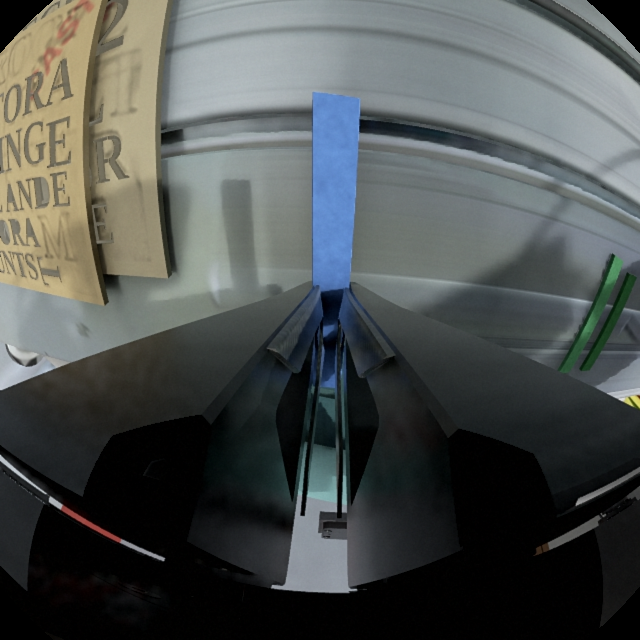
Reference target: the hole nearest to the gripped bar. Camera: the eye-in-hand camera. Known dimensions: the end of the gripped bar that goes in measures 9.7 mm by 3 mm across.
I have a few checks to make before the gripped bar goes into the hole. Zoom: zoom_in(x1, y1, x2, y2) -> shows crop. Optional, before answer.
zoom_in(270, 310, 380, 420)
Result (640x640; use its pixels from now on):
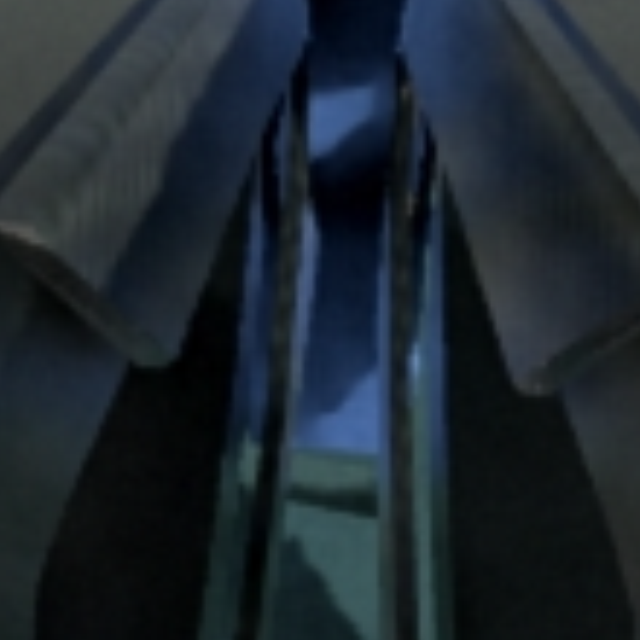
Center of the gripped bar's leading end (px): (329, 433)
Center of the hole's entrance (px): (319, 483)
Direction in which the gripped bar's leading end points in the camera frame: [-0.02, 0.82, 0.57]
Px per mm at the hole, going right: 16.7
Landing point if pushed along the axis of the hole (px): (328, 456)
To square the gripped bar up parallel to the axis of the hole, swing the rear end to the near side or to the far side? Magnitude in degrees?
Far side, 1°
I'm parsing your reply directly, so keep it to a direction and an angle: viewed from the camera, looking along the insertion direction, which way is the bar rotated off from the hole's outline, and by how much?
counterclockwise 11°
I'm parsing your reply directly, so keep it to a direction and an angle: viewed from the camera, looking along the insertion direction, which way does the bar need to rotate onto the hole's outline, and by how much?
clockwise 11°
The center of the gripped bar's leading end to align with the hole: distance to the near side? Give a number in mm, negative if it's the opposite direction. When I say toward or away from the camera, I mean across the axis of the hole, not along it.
2.3
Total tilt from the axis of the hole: 1°
